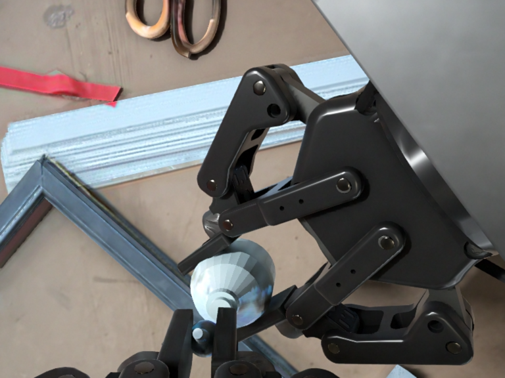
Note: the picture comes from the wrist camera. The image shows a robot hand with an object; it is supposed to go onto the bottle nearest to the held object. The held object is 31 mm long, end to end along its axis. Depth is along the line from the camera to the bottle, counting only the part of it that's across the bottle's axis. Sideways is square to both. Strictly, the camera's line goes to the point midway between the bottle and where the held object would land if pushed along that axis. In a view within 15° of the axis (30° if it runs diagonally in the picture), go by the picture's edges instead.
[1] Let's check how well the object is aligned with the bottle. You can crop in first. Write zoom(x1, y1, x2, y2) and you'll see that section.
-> zoom(140, 258, 260, 378)
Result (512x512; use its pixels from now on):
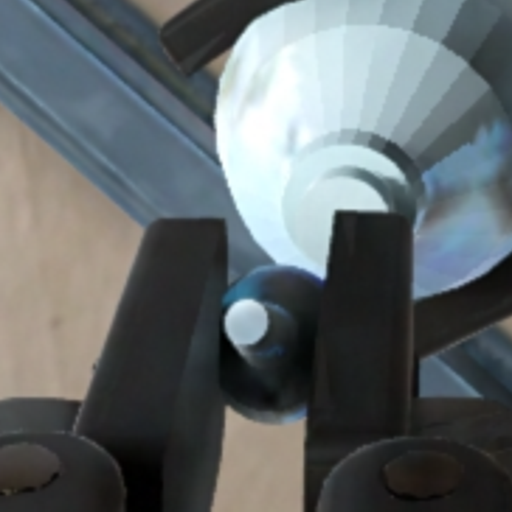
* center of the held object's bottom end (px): (277, 343)
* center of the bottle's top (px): (342, 224)
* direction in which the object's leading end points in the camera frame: [-0.02, 0.38, 0.92]
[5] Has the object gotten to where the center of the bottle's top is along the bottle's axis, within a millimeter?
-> no
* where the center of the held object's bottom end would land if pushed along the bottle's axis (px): (303, 283)
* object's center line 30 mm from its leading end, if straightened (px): (206, 502)
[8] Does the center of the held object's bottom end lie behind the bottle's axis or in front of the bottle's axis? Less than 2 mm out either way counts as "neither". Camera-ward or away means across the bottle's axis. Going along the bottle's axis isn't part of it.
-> behind
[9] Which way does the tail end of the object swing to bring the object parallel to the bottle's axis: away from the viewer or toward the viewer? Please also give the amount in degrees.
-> away, 24°
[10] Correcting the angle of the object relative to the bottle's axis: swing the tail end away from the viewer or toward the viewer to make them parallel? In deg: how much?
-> away, 24°
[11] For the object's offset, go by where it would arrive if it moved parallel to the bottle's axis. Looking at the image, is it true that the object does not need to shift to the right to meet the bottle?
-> No
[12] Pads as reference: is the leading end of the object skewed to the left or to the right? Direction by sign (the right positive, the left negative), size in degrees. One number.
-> 1
